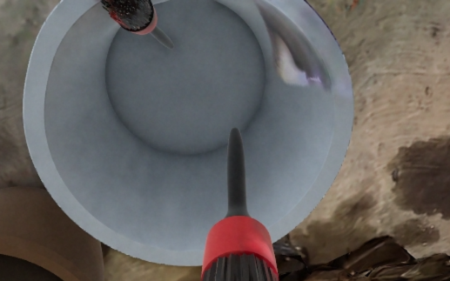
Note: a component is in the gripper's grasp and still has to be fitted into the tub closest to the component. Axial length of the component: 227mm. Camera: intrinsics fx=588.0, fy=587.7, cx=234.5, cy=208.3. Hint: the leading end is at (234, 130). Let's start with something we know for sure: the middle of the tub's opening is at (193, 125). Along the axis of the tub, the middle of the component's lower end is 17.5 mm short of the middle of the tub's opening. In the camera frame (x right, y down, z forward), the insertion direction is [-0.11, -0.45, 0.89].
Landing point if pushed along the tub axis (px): (232, 121)

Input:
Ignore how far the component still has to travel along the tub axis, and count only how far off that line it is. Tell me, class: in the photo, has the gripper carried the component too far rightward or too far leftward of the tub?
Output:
It has carried it too far rightward.

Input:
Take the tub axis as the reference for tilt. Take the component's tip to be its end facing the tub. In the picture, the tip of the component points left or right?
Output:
right

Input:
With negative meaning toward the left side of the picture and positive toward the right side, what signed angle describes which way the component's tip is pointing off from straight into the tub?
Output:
+6°
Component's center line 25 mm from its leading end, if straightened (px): (239, 142)
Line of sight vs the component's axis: 22°

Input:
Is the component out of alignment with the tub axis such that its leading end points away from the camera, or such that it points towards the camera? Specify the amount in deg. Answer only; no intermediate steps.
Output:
1° towards
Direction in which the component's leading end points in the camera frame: [-0.01, -0.49, 0.87]
